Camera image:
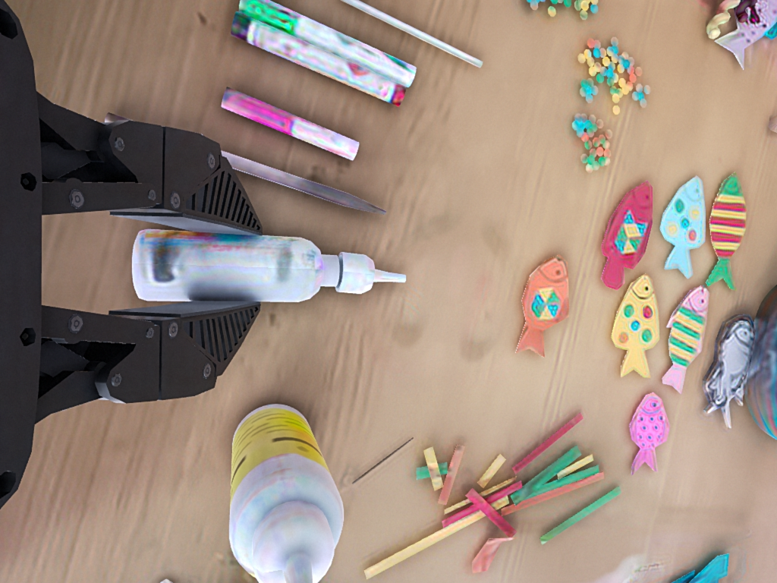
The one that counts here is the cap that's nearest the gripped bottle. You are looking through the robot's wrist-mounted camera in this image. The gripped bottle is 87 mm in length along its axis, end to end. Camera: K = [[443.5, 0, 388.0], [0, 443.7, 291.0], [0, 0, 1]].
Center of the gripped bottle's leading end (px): (335, 270)
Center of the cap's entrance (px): (339, 271)
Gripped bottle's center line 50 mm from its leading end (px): (228, 267)
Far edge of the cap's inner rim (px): (335, 271)
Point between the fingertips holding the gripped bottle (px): (232, 267)
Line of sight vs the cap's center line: 78°
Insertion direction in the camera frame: [0.94, 0.09, 0.32]
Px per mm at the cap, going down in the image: 2.0
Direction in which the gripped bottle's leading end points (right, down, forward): [0.94, 0.01, 0.34]
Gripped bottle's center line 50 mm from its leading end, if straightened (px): (229, 259)
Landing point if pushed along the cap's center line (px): (339, 271)
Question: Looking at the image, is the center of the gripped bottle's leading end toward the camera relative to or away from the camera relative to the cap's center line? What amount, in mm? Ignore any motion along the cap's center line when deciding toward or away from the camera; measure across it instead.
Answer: Hard to tell from this view: probably between 5.0 mm toward and 6.0 mm away. I'd look again from closer, or from another side.
